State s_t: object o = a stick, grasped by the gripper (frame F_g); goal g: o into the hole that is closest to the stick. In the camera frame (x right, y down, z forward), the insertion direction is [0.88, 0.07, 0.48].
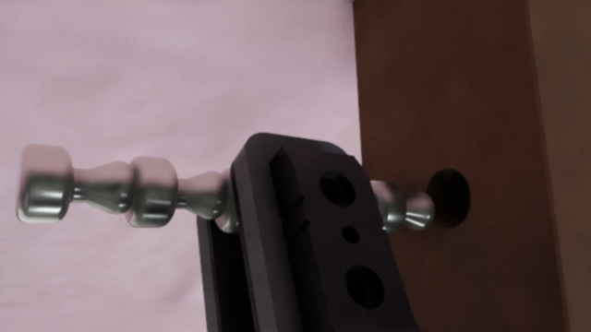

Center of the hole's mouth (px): (446, 198)
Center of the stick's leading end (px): (424, 210)
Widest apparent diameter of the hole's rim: 61 px
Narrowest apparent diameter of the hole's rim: 45 px
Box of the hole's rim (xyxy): [425, 168, 470, 229]
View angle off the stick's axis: 46 deg
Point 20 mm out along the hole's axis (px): (376, 194)
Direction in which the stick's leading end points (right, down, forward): [0.86, 0.08, 0.50]
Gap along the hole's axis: 4.9 mm
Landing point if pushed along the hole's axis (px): (440, 211)
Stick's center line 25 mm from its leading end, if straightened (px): (330, 207)

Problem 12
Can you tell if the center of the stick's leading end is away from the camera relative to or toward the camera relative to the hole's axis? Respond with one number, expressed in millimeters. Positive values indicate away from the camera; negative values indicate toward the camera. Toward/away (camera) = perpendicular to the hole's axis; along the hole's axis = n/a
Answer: 1.9

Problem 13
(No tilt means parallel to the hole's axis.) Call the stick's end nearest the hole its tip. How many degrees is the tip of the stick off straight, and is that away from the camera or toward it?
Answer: 2°, away from the camera

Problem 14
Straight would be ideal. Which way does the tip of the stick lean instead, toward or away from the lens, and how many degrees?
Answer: Away from the lens, 2°
